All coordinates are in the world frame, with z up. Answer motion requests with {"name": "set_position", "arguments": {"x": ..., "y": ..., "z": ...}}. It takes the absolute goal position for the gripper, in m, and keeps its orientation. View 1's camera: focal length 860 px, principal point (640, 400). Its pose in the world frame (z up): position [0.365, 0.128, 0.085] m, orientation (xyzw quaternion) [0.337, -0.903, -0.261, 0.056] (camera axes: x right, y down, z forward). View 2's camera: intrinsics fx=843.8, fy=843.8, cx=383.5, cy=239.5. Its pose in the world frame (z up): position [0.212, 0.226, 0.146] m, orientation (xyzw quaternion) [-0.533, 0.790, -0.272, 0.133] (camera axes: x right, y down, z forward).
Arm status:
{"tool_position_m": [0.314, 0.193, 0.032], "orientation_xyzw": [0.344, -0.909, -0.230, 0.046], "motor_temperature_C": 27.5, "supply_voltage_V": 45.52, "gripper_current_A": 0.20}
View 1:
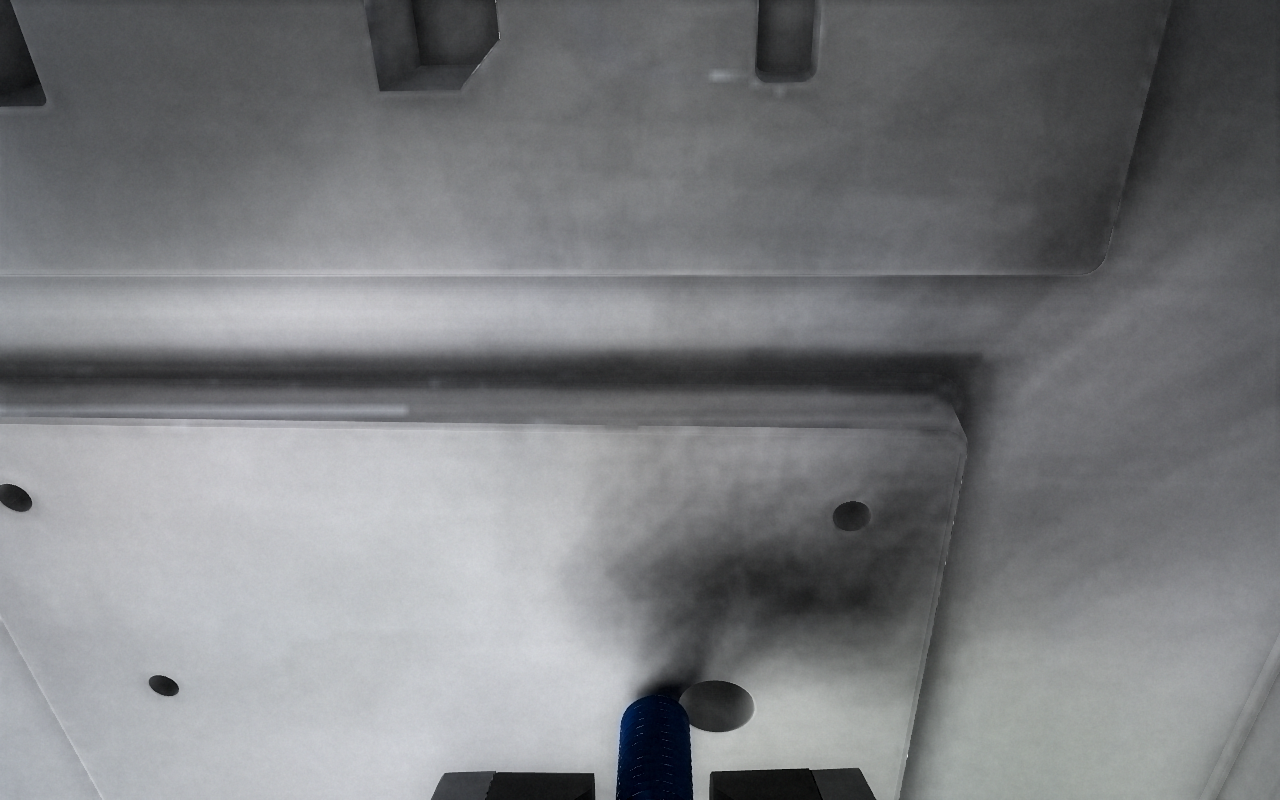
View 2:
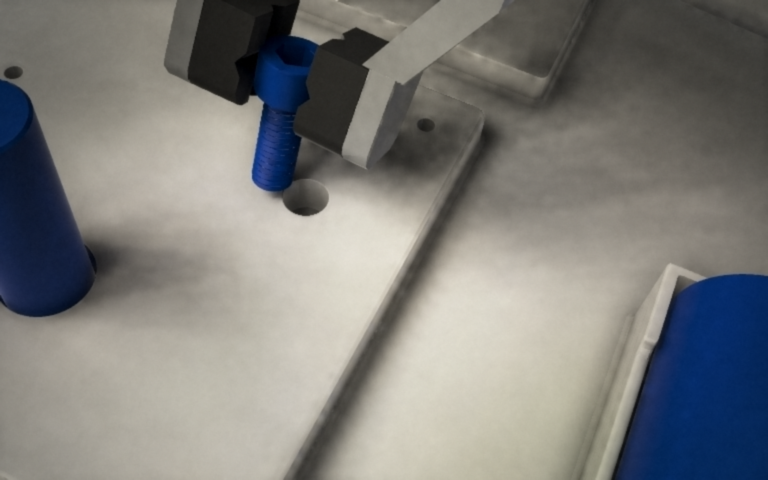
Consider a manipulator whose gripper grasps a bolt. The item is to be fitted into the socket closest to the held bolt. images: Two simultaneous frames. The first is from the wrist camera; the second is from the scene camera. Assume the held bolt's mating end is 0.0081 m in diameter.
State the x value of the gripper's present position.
0.314 m

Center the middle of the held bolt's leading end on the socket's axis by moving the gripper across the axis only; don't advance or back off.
{"name": "set_position", "arguments": {"x": 0.309, "y": 0.188, "z": 0.032}}

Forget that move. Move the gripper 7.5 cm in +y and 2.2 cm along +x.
{"name": "set_position", "arguments": {"x": 0.336, "y": 0.268, "z": 0.032}}

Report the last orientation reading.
[0.344, -0.909, -0.230, 0.046]
